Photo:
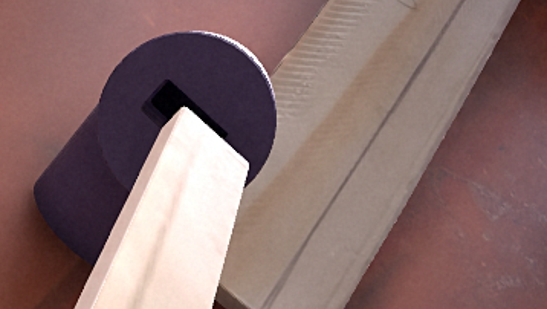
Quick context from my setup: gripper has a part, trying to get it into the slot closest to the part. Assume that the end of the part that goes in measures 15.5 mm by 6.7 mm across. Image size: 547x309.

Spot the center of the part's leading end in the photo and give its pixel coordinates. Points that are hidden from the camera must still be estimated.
[205, 146]
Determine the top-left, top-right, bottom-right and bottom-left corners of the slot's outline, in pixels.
[167, 76], [232, 137], [202, 167], [138, 108]
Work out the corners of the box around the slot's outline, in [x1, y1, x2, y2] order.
[138, 76, 232, 167]
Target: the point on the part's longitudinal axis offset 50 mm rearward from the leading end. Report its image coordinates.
[164, 257]
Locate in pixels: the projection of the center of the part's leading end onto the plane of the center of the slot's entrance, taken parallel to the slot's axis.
[211, 135]
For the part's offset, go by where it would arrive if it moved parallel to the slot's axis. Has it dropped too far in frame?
Yes
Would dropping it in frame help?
No
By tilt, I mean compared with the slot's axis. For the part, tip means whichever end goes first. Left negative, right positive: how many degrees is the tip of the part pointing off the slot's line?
3°
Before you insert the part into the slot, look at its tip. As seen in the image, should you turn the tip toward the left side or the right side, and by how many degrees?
The left side, 3 degrees
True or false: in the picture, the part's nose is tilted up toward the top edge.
True
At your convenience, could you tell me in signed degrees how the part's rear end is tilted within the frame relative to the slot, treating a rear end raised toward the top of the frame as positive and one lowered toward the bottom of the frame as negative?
-12°
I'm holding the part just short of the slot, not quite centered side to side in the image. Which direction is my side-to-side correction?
Leftward.
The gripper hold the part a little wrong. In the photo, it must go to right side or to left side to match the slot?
Left side
